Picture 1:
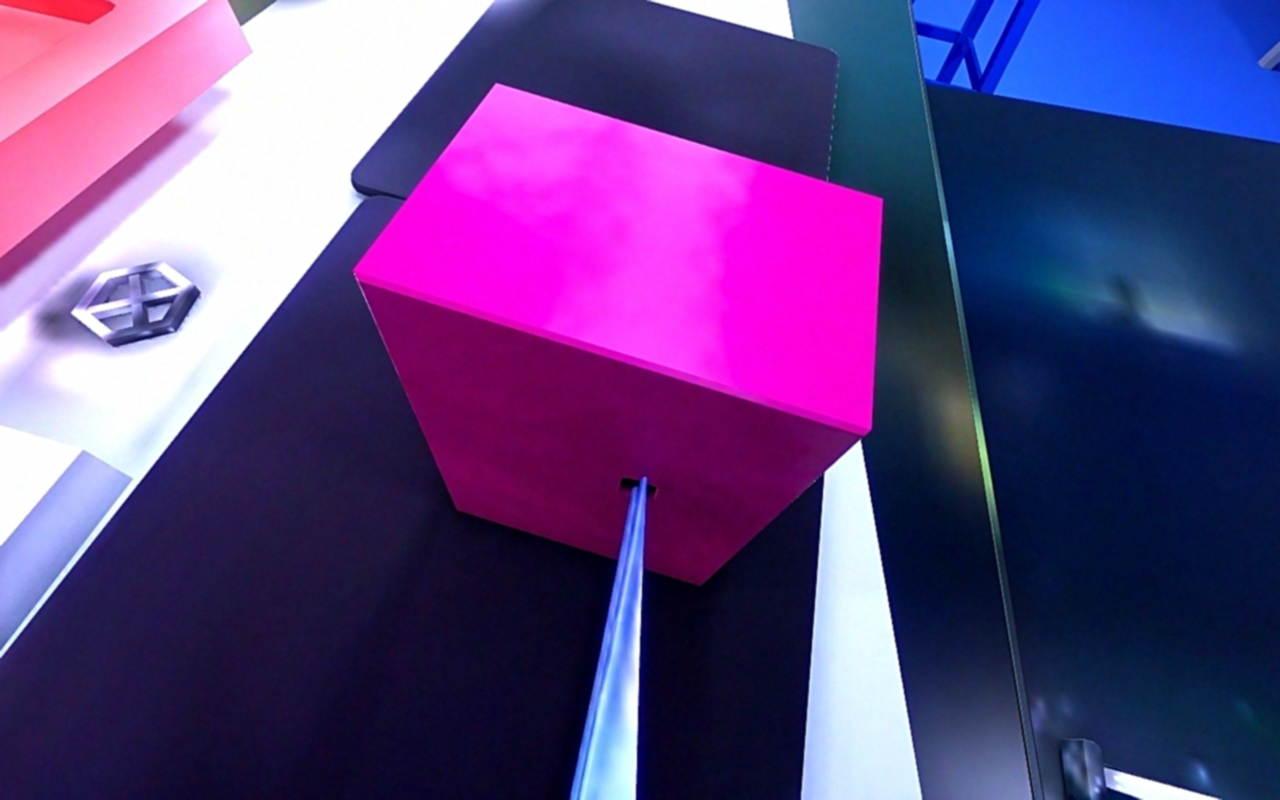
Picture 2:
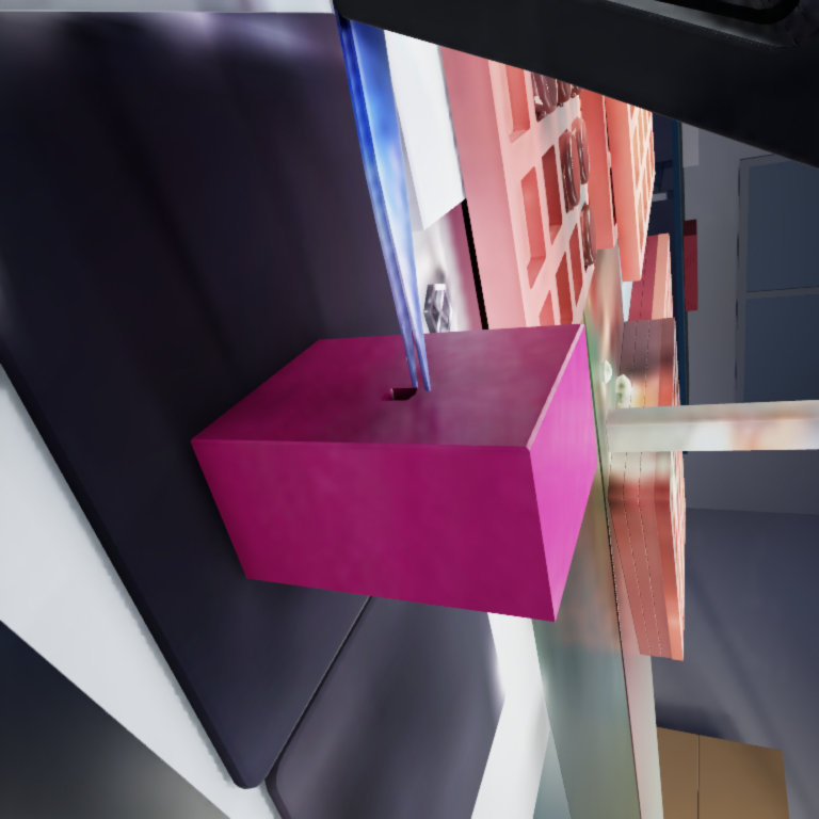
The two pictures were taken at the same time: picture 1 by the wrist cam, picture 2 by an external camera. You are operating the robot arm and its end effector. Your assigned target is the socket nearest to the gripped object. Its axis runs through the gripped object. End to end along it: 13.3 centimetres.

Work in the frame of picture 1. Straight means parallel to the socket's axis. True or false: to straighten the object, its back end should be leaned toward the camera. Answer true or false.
false
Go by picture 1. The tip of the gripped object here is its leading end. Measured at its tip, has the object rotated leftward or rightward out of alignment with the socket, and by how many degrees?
Leftward, 8°
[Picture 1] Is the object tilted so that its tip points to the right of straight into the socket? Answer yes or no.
no
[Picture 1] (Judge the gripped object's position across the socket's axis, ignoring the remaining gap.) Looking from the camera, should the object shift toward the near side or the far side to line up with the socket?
Far side
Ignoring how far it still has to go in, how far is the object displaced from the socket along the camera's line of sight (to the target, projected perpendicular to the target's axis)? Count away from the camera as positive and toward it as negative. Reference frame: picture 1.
-6 mm
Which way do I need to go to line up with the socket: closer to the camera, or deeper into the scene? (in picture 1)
Deeper into the scene.
